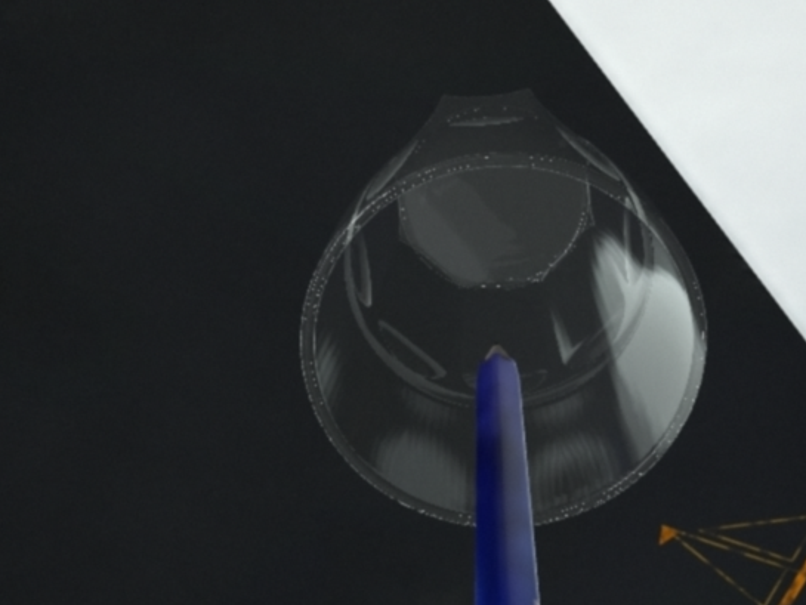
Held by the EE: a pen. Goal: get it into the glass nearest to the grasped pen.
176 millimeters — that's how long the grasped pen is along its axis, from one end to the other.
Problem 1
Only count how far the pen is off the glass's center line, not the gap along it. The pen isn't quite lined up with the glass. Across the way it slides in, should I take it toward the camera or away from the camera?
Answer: away

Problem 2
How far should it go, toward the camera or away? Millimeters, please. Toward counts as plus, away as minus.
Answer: -5.1 mm

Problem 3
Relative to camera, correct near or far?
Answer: Far

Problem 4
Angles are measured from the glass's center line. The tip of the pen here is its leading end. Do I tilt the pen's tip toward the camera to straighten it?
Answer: Yes.

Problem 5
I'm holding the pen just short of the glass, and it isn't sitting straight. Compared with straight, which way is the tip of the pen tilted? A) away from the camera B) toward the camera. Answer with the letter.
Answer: A

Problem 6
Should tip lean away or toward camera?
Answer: toward

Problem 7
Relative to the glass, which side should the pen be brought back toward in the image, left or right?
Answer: Right

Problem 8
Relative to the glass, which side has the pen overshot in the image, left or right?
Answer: Left
